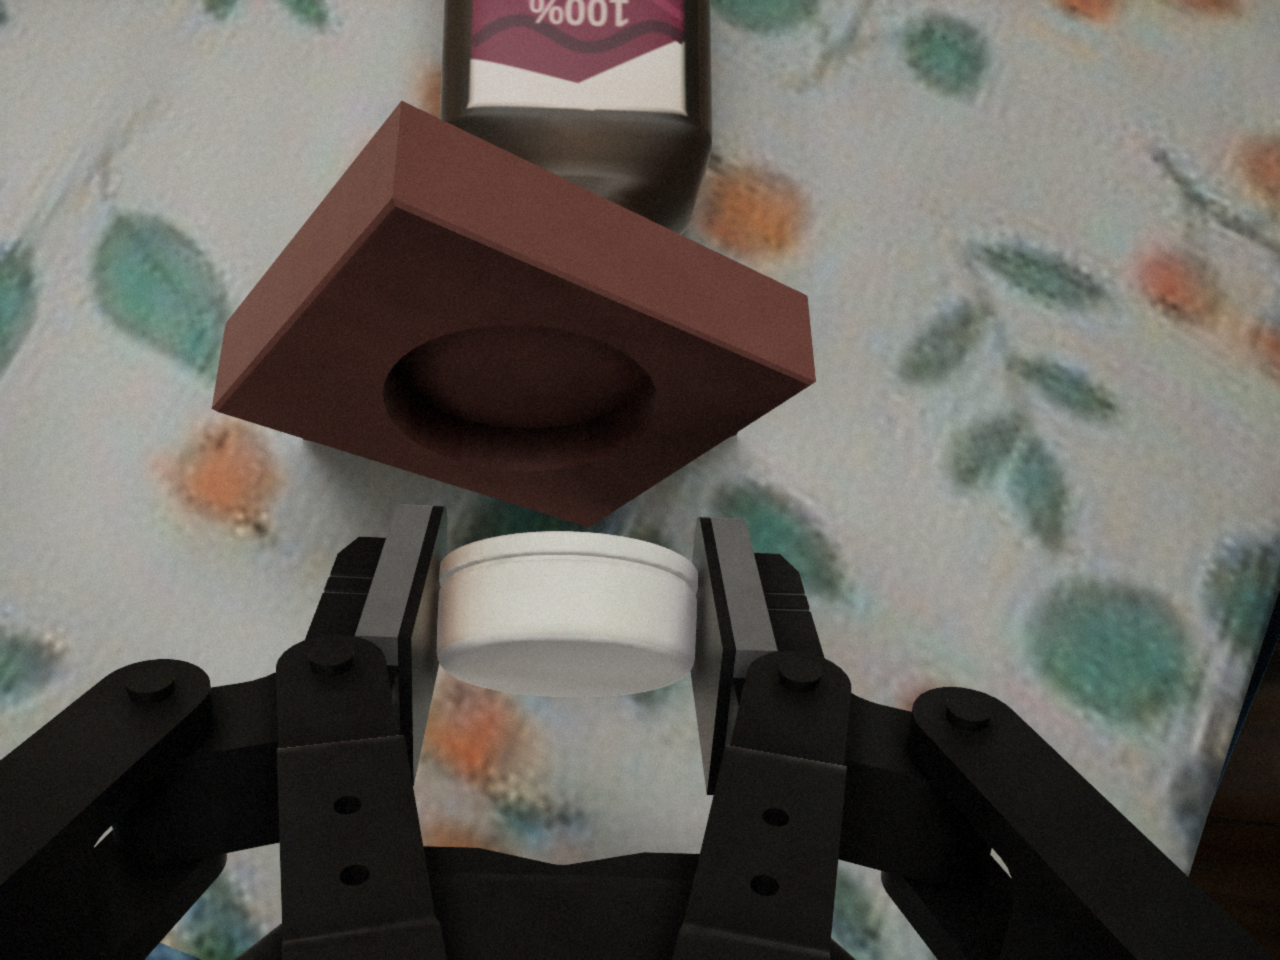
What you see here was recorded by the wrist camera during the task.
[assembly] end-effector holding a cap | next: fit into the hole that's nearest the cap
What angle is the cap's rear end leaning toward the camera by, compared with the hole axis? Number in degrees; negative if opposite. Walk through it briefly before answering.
If it were straight, the cap would be seen about 65° from end-on
It's seen about 72° from end-on
Its rear end leans 72 - 65 = 7° away from the camera, so its leading end points toward the camera
=> -7
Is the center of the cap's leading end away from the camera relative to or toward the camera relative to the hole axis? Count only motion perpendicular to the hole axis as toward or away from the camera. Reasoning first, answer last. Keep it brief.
Leading end at [569, 573], hole at [521, 404]
Gap along the axis ≈ 30.9 mm
Pushed straight in, it lands at [570, 393]
Its miss has a component of 12.6 px toward the camera
Scale that way ≈ 3.4 px/mm
Offset = 12.6 / 3.4 = 3.7 mm
=> toward
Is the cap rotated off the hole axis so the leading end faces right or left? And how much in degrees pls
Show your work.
Leading end at [569, 573]
10 mm back along its center line: [566, 641]
If it were straight, that would be at [568, 638]
The difference has a component of 1.4 px left
At about 7.09 px/mm, that's 1.4 / 7.09 = 0.2 mm
Its rear end leans asin(0.2 / 10) = 1° that way, so its leading end points right
=> right, 1°
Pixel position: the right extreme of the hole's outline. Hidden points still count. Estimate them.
[657, 407]
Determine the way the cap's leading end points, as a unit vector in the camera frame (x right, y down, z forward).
[0.01, -0.93, 0.38]
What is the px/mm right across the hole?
6.4
